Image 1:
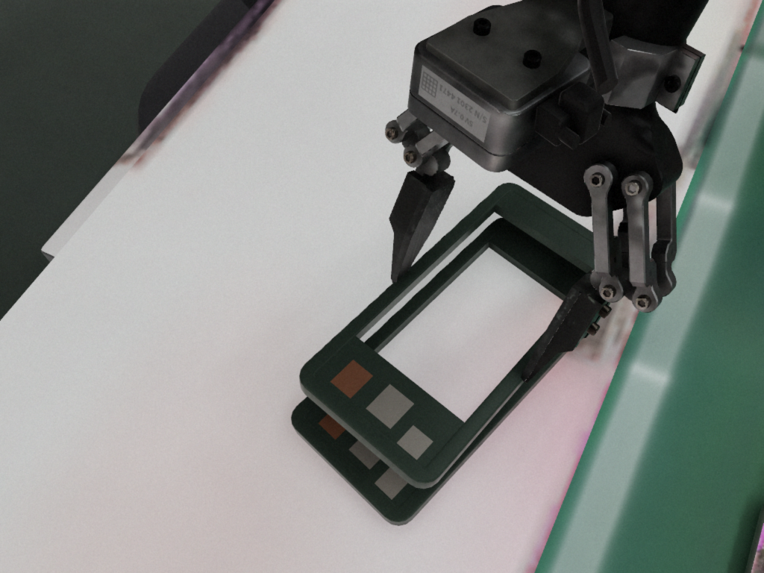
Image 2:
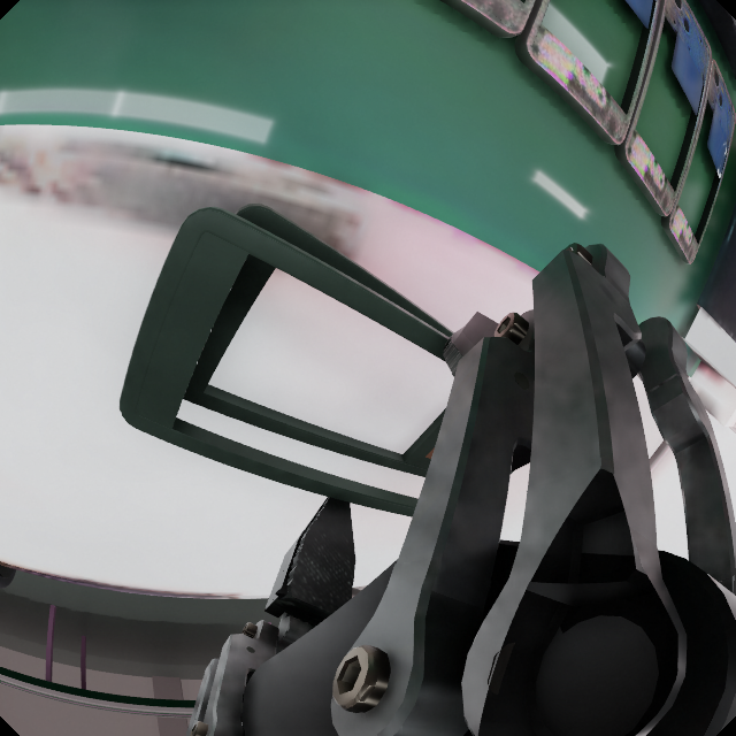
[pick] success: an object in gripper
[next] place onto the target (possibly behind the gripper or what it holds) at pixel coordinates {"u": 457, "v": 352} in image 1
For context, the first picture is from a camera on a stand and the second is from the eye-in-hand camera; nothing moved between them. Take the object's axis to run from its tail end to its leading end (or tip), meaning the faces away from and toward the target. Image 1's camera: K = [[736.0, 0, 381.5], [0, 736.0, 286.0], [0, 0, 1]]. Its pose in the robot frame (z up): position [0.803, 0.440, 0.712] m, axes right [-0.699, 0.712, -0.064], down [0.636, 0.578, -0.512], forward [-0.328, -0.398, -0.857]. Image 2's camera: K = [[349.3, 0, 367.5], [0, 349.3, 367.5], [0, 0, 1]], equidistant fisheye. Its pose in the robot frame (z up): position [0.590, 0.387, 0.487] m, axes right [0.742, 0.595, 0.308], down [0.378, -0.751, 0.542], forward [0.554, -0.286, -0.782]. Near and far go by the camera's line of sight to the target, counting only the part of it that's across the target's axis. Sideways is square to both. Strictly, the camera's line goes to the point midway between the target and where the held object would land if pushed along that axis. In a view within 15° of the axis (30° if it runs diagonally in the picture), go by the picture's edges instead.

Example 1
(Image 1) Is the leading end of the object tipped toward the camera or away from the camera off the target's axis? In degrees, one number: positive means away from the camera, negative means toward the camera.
-5

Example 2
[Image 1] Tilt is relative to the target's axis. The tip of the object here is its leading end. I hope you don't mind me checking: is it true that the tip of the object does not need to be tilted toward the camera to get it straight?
Yes

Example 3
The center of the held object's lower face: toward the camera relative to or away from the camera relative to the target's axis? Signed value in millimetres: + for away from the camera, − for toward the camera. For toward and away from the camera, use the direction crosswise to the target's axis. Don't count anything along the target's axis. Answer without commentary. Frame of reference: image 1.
8.8

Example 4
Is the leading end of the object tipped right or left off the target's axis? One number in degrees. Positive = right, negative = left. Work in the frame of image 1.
-7

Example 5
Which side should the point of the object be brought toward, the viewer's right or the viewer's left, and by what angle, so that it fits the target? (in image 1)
The viewer's right, 7°

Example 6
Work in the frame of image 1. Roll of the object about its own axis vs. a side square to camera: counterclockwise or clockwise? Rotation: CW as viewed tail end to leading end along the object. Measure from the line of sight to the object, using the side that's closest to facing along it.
clockwise

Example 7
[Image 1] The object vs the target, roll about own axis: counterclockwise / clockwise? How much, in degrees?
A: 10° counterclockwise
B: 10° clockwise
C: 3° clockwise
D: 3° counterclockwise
D
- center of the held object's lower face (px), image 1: [470, 318]
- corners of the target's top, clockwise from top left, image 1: [282, 417], [503, 210], [621, 291], [398, 531]
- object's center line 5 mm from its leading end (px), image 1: [472, 313]
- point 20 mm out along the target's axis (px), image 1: [458, 334]
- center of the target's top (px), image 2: [374, 389]
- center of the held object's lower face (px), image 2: [369, 414]
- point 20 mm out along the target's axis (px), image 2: [391, 421]
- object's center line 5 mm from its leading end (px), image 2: [373, 422]
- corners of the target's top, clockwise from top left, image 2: [247, 193], [524, 388], [435, 481], [147, 387]
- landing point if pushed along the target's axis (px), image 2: [354, 382]
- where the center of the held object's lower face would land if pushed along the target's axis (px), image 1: [469, 337]
